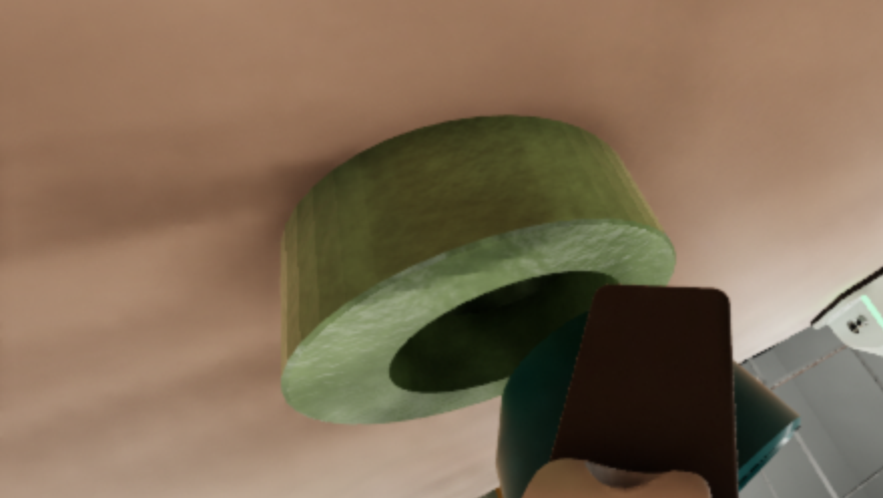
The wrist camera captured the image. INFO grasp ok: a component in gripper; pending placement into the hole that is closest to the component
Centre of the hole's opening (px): [520, 336]
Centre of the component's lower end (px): [582, 361]
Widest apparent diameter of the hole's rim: 248 px
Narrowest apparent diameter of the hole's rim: 87 px
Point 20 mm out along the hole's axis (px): [544, 410]
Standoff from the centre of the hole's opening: 12 mm
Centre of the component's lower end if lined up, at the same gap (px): [534, 380]
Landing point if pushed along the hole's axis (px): [565, 320]
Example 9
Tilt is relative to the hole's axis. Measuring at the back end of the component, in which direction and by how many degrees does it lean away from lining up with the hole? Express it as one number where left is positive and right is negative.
-10°
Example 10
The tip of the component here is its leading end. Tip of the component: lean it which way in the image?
Right
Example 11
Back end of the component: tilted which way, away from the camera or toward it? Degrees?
Toward the camera, 10°
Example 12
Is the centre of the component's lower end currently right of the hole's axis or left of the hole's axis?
Right
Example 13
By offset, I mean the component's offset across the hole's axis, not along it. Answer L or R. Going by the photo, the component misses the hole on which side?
R
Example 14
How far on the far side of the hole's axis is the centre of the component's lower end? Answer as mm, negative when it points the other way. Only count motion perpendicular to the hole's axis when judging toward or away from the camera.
2
